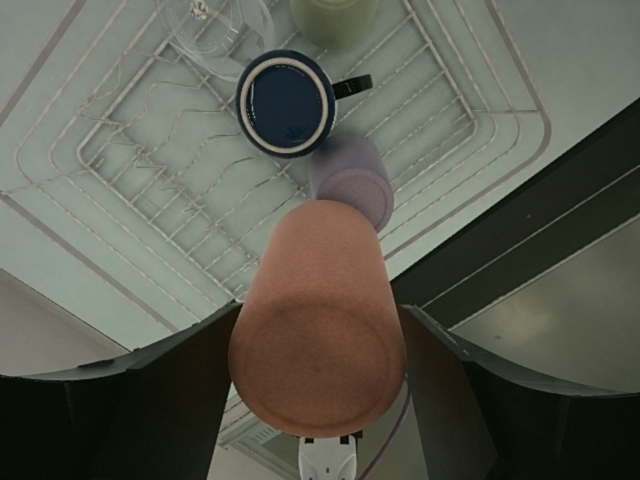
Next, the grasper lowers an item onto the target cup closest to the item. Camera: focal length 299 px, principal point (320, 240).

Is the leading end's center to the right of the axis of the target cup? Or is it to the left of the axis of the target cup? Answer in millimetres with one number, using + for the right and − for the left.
-27

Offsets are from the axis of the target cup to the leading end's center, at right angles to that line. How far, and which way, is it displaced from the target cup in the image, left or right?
27 mm left

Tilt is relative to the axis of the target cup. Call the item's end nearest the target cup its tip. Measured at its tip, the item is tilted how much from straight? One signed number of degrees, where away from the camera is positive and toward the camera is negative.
+9°

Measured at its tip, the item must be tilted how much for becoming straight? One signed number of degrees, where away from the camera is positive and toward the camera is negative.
-9°

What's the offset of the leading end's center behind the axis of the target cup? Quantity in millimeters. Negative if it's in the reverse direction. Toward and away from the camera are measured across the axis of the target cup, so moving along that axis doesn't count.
33
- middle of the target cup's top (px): (354, 207)
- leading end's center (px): (324, 256)
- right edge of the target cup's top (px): (394, 203)
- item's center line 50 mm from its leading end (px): (322, 281)
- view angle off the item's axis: 18 degrees
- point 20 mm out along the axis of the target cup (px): (357, 216)
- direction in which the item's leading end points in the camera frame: [0.03, -0.26, 0.96]
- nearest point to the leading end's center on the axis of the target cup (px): (356, 213)
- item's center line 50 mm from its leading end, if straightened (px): (323, 293)
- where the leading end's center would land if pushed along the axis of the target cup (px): (324, 248)
